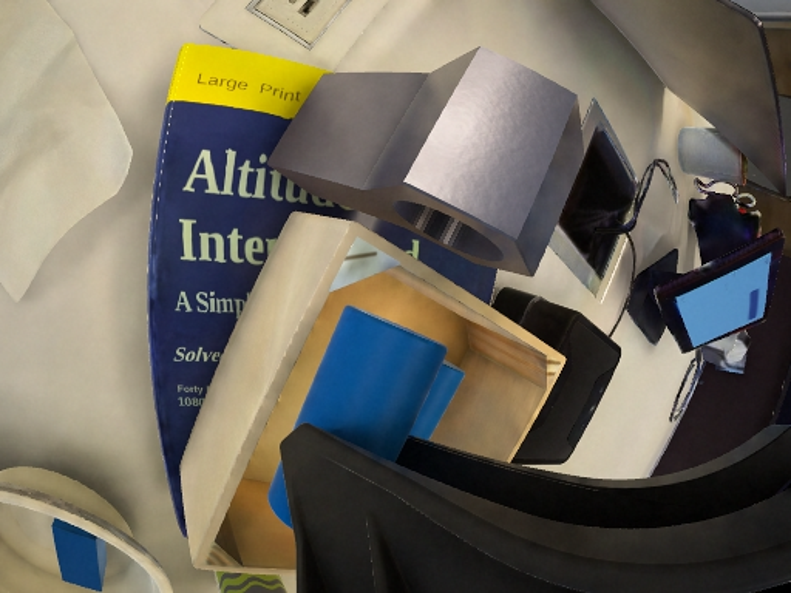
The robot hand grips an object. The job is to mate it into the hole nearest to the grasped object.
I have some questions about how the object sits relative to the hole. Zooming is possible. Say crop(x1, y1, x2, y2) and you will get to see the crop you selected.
crop(150, 60, 560, 470)
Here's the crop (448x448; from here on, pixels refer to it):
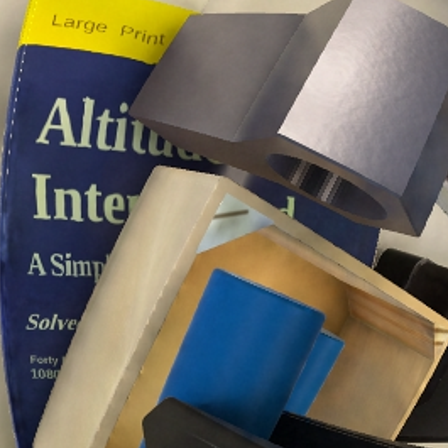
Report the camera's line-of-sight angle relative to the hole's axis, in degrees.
77.5
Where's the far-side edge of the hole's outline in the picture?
(319, 199)
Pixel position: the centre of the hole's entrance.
(325, 188)
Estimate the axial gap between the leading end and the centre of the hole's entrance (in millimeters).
28.3
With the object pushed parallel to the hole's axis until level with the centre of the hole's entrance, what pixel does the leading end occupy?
(324, 185)
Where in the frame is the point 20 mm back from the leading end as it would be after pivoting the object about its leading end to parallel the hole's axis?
(233, 362)
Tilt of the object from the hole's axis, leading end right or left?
left
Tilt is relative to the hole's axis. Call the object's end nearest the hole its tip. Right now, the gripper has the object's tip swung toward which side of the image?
Left
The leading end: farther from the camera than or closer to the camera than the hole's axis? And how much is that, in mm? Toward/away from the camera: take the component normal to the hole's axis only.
2.3 mm closer
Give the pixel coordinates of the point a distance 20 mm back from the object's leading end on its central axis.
(238, 365)
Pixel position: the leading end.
(271, 290)
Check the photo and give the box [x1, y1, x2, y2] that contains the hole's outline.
[266, 153, 387, 220]
